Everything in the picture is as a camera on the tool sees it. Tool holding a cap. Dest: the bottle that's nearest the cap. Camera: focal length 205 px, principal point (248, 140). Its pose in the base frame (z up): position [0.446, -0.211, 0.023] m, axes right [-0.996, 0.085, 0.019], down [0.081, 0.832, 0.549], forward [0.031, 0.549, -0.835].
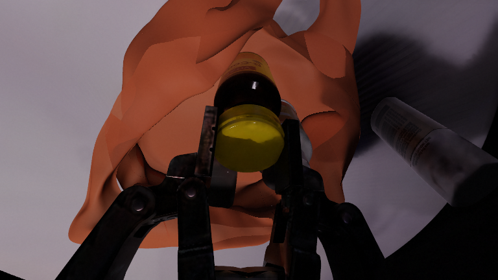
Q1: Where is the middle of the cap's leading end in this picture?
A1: (247, 133)

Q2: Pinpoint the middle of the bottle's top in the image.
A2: (248, 124)

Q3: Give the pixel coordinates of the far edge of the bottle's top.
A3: (248, 145)

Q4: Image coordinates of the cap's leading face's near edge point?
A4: (247, 104)

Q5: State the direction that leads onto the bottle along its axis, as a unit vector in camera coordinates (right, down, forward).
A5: [-0.02, -0.55, 0.84]

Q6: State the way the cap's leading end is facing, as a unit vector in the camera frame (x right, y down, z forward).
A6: [-0.05, -0.67, 0.74]

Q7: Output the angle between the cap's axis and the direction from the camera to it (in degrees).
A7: 40

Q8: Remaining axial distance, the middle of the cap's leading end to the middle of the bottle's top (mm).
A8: 9.9 mm

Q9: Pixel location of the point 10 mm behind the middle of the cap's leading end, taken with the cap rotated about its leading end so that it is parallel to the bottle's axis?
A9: (248, 142)

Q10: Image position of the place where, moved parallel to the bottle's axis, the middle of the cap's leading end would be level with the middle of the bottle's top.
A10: (247, 125)

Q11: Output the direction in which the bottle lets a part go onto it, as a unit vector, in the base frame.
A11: [0.00, 0.00, -1.00]

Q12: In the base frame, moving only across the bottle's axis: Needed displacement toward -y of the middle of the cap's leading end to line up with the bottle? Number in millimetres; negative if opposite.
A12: 0.3

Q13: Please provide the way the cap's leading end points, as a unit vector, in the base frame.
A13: [0.02, -0.16, -0.99]

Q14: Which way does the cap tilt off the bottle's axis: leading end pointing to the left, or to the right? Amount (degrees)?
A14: 1° left

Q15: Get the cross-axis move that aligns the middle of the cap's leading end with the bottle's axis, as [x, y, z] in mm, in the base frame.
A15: [-0.4, -0.3, 0.0]

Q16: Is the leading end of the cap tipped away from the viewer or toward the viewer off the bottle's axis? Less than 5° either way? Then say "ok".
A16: toward

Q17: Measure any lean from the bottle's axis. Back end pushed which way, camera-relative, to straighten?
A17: Toward the camera.
